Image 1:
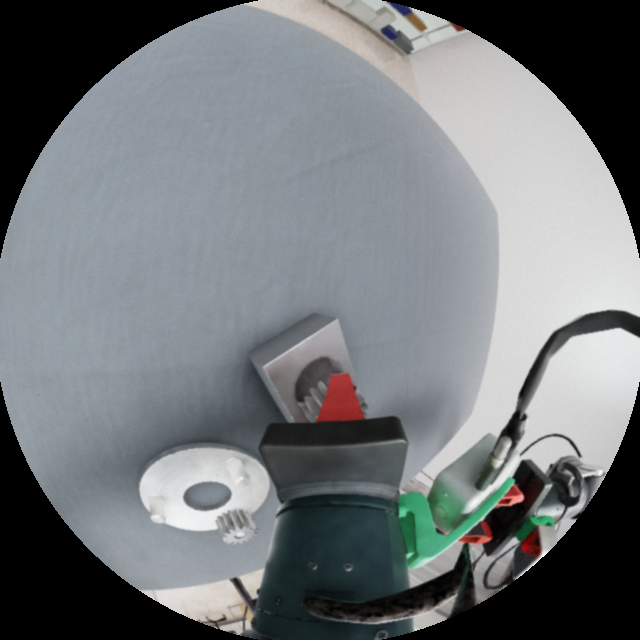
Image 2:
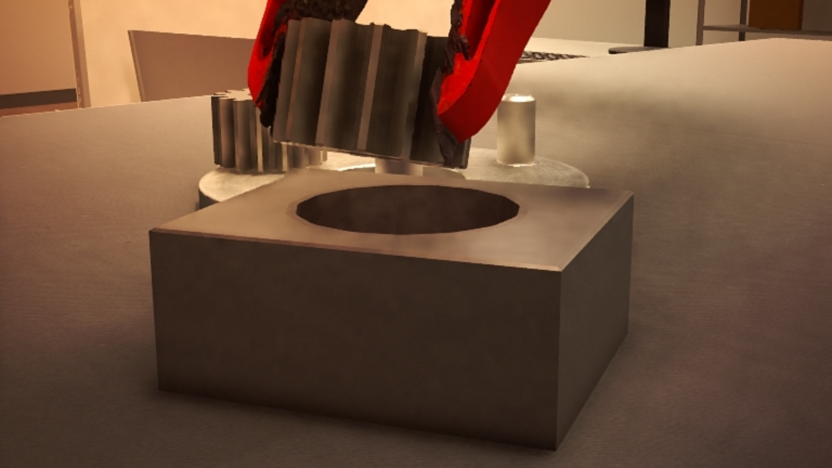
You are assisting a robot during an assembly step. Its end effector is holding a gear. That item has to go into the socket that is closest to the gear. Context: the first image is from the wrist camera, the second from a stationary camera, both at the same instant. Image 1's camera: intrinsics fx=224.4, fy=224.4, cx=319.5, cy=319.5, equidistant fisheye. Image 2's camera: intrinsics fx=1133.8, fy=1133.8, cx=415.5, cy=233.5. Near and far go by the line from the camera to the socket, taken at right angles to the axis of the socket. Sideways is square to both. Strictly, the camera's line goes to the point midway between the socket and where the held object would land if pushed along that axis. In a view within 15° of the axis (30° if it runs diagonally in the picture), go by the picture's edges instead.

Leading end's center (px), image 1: (328, 401)
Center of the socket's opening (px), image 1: (320, 384)
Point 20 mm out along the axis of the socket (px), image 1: (336, 394)
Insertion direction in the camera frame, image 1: [-0.58, -0.16, 0.80]
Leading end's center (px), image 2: (369, 155)
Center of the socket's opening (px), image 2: (407, 207)
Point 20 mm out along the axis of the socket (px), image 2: (407, 112)
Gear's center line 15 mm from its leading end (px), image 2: (379, 86)
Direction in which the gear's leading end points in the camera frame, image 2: [-0.14, 0.99, 0.04]
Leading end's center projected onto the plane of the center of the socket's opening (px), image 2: (369, 200)
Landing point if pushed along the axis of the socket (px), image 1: (320, 396)
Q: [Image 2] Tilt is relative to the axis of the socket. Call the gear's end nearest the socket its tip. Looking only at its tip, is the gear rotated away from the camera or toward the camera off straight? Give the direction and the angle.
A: Toward the camera, 12°
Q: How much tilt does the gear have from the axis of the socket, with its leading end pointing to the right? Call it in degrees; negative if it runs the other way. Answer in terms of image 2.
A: -9
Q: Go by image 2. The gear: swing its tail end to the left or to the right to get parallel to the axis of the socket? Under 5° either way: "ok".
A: Left
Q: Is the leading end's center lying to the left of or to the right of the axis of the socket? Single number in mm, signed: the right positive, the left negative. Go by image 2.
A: -8.1
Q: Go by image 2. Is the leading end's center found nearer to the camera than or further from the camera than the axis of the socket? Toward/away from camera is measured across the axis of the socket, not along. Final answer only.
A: Further
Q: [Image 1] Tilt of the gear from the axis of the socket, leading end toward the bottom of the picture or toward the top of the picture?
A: Up
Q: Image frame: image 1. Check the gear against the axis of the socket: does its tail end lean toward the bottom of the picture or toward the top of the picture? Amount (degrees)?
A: Down, 11°
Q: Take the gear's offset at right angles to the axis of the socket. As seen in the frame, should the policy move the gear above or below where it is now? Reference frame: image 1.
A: Above
